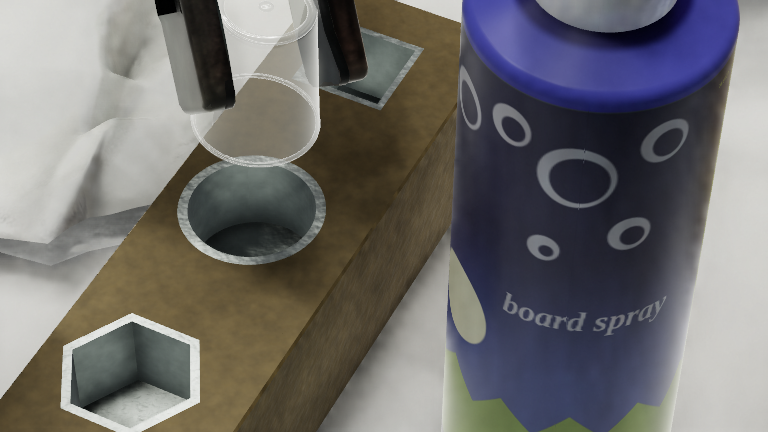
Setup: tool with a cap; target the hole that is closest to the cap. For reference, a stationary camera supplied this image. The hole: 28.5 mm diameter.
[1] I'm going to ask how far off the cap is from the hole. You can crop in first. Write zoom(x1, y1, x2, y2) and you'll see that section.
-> zoom(50, 0, 450, 400)
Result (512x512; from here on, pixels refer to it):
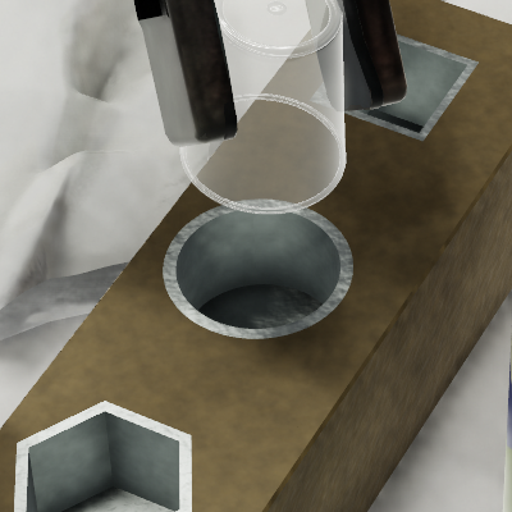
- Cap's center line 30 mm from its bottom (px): (275, 21)
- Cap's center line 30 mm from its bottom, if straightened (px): (256, 20)
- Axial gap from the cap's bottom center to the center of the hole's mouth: 29.9 mm

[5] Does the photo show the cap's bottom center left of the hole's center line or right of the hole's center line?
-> Right
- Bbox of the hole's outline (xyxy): [175, 208, 340, 328]
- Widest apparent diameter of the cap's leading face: 166 px
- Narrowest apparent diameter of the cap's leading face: 117 px
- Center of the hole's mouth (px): (258, 267)
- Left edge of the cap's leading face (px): (179, 152)

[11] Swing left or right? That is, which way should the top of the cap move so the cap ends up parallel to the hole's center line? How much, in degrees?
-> Left, 5.6°
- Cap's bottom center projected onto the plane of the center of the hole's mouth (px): (268, 277)
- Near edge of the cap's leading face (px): (265, 215)
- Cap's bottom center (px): (263, 154)

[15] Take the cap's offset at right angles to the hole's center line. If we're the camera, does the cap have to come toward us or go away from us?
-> away from us

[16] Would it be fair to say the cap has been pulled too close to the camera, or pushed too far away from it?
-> pulled
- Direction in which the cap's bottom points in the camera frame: [-0.11, 0.67, 0.73]
